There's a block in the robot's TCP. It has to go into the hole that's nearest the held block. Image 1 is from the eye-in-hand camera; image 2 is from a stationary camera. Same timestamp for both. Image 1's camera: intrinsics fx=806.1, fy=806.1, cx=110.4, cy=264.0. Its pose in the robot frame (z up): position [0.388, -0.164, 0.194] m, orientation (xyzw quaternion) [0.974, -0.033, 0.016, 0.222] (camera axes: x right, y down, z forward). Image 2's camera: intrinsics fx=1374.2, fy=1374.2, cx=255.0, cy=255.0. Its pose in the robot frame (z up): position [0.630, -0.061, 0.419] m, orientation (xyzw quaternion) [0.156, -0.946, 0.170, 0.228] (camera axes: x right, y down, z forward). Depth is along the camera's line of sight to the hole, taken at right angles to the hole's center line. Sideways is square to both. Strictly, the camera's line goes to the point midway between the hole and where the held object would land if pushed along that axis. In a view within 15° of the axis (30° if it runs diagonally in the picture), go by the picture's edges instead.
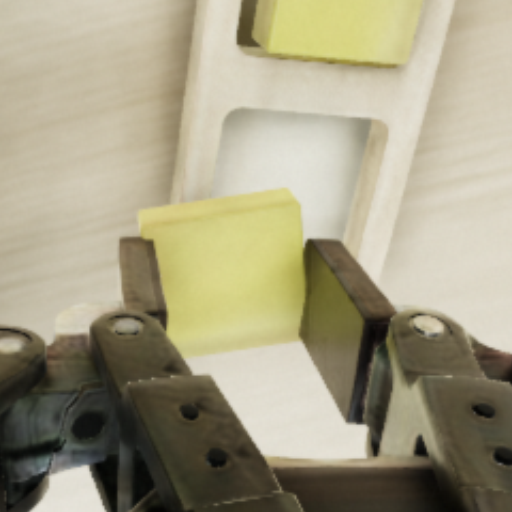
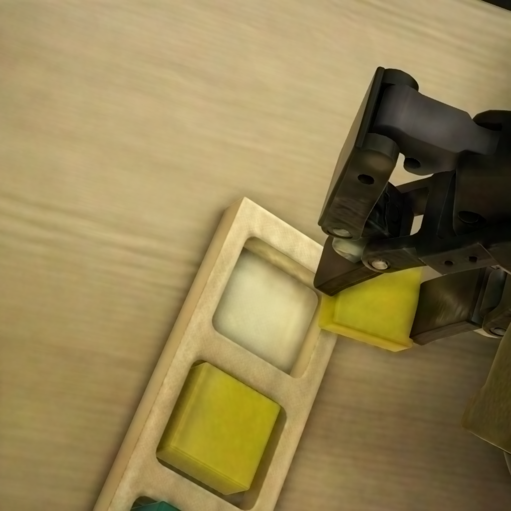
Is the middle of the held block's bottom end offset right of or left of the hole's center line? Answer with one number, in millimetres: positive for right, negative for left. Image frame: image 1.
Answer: -22
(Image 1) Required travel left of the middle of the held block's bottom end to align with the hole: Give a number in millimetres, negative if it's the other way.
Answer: -22
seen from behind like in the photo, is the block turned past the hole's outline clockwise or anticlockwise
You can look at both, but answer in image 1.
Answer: anticlockwise
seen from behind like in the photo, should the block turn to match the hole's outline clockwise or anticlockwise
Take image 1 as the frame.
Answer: clockwise
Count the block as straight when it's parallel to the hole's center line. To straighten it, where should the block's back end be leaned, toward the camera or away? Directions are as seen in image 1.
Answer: It should be leaned away from the camera.
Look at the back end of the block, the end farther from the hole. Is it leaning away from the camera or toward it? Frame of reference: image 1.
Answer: Toward it
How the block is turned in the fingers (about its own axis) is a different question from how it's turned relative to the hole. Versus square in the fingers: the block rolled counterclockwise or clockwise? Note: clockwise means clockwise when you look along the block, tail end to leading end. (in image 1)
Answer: counterclockwise
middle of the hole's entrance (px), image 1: [293, 193]
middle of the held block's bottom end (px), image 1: [219, 265]
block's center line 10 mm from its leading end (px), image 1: [227, 284]
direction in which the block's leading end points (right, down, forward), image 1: [-0.03, -0.40, 0.92]
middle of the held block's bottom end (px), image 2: [362, 296]
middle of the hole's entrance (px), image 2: [275, 306]
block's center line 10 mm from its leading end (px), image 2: [378, 290]
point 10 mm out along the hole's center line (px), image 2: [289, 300]
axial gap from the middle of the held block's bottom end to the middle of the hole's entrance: 21 mm
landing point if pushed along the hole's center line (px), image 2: [329, 309]
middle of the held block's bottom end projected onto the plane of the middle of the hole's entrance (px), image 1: [205, 227]
